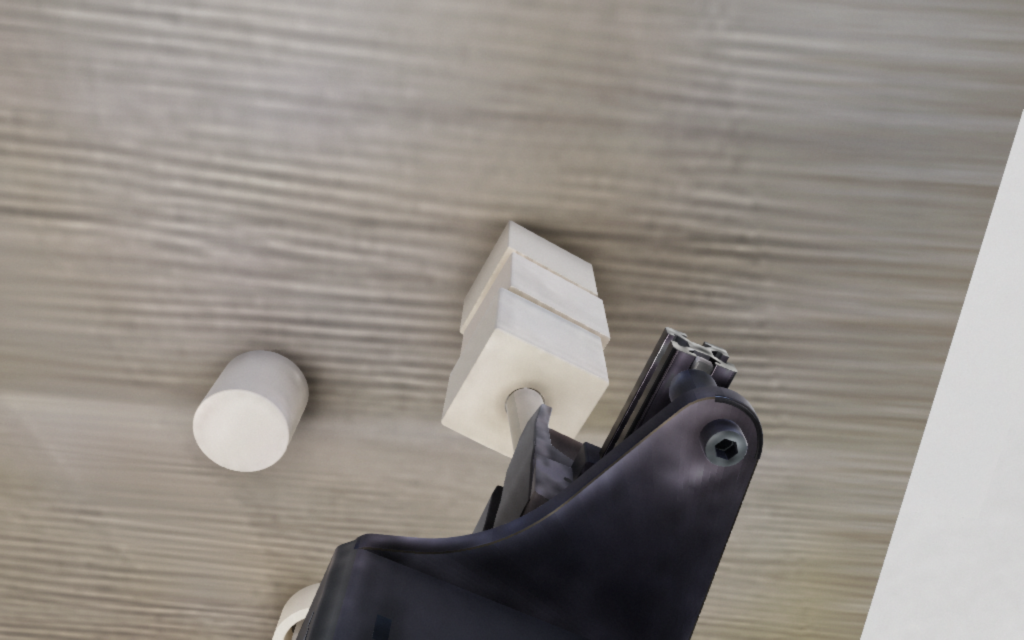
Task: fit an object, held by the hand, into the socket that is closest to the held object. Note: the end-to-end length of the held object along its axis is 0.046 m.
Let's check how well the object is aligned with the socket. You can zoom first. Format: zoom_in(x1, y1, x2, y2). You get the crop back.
zoom_in(470, 360, 570, 460)
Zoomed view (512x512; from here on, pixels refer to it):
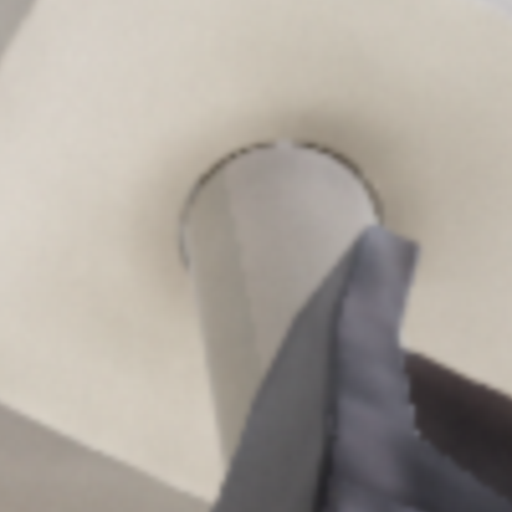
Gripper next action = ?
Tilt the object's tail end 5° left, pivoting on its leading end. Shift the object 2.5 mm to the far side. Then slide it straight in.
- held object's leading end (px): (279, 227)
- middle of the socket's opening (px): (283, 233)
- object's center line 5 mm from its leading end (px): (289, 276)
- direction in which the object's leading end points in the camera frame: [-0.08, -0.35, 0.93]
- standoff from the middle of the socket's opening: 4.3 mm
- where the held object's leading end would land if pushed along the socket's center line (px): (279, 184)
